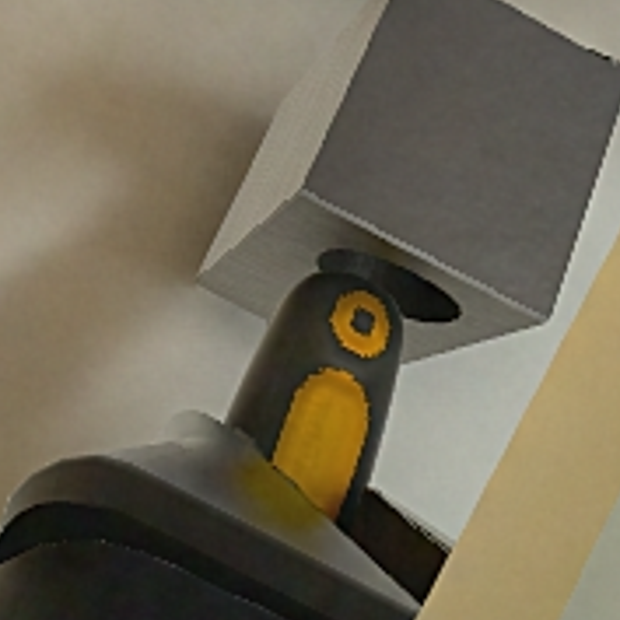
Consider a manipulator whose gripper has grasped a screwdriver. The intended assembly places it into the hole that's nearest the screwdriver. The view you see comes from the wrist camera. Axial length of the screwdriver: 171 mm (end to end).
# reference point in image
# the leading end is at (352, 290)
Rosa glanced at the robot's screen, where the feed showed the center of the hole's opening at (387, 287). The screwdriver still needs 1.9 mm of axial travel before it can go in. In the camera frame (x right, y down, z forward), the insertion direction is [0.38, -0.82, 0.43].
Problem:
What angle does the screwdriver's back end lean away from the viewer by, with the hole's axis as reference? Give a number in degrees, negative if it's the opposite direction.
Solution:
-12

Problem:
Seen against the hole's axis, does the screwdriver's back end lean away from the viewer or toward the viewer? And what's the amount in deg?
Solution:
Toward, 12°

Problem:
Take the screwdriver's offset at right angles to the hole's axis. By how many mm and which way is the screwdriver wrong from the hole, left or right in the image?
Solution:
4 mm left

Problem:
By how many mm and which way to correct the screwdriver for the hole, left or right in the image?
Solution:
4 mm right

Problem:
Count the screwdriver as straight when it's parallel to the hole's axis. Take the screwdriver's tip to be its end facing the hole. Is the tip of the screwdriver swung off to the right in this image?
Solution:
No.

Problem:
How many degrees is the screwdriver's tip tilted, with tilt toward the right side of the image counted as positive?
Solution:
-3°
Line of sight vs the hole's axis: 73°
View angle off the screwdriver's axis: 61°
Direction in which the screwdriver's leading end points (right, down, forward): [0.30, -0.72, 0.62]
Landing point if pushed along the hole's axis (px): (358, 276)
